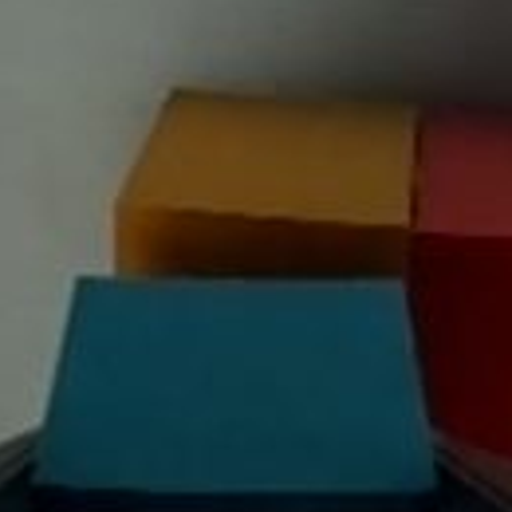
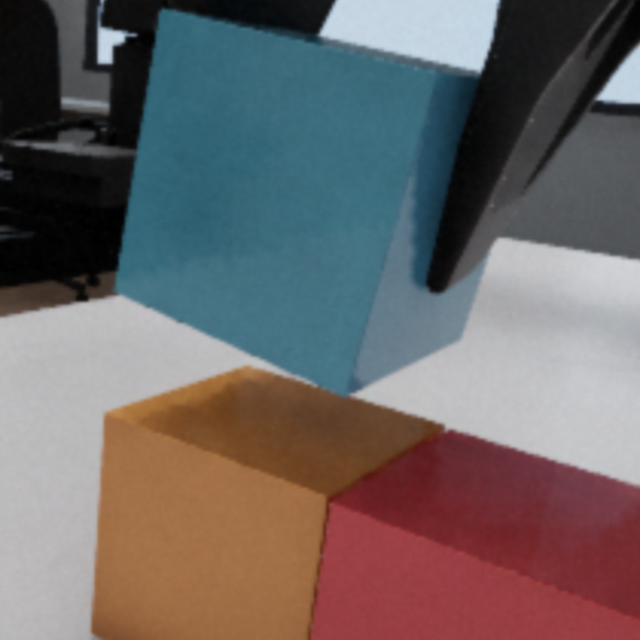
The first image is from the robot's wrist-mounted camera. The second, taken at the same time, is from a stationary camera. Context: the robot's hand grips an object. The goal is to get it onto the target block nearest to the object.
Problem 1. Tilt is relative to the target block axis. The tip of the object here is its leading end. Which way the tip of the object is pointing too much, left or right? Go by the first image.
It points too much to the left.
